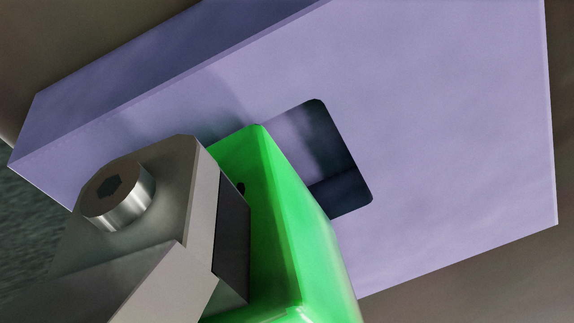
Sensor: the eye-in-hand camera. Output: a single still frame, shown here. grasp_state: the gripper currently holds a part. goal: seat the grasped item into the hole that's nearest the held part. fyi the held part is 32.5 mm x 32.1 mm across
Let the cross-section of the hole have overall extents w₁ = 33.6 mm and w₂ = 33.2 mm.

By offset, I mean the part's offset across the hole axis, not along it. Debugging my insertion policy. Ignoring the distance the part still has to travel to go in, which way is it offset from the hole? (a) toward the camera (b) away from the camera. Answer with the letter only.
a

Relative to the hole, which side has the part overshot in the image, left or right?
Left

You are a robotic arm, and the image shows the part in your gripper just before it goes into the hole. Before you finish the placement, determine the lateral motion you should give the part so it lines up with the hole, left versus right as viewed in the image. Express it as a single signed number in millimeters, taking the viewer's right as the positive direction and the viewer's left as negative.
+10.3 mm

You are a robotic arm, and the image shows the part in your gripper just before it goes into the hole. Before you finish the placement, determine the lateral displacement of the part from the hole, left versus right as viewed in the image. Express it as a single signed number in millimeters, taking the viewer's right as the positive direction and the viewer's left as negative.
-10.3 mm

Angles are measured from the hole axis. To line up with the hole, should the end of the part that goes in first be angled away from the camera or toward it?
toward

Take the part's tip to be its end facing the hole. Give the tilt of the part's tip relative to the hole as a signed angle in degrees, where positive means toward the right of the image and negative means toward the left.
-2°
